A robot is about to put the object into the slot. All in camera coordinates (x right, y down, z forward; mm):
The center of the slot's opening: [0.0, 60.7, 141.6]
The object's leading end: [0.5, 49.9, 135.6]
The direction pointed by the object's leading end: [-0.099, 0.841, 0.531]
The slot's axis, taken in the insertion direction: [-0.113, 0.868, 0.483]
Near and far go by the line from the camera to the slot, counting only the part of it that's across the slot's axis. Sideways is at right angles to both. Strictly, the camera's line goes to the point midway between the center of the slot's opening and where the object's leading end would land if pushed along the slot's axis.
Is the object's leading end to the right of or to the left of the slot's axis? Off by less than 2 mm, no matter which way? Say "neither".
neither
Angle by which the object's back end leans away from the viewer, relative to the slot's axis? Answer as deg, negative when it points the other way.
-3
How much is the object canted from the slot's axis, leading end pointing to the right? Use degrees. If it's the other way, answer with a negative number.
0
